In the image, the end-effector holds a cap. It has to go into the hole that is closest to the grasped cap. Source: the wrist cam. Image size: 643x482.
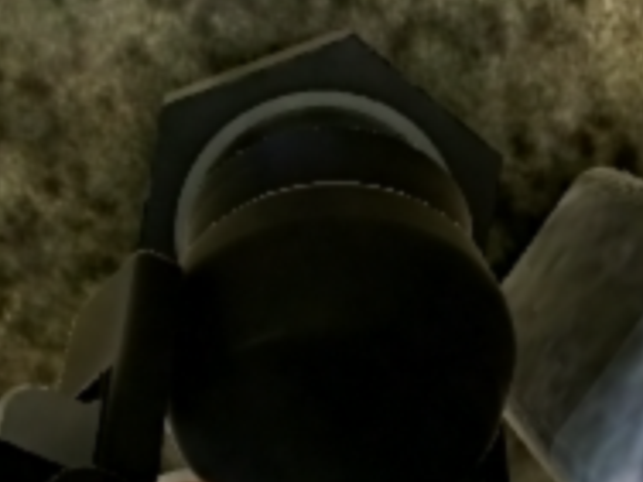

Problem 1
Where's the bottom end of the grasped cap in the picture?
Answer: (328, 245)
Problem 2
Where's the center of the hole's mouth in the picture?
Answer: (319, 232)
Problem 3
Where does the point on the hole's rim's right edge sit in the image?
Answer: (446, 227)
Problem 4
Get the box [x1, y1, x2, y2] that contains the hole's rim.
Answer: [190, 106, 444, 352]
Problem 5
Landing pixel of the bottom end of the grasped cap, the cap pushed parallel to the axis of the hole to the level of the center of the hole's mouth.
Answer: (310, 214)
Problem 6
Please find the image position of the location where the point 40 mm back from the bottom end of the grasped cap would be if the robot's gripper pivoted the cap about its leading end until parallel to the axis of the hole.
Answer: (368, 315)
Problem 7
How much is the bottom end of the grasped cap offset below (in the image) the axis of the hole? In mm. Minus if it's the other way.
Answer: -4
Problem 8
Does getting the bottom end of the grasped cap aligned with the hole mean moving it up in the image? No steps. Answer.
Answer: No
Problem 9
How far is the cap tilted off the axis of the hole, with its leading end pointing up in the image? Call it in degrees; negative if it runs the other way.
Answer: 26.1
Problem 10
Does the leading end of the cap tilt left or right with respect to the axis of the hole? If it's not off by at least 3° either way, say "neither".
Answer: Right
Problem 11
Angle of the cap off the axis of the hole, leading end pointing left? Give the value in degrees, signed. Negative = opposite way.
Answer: -4.8
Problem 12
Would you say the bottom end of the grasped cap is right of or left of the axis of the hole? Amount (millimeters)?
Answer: Left, 2 mm
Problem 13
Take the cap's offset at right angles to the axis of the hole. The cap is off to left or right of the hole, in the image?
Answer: Left
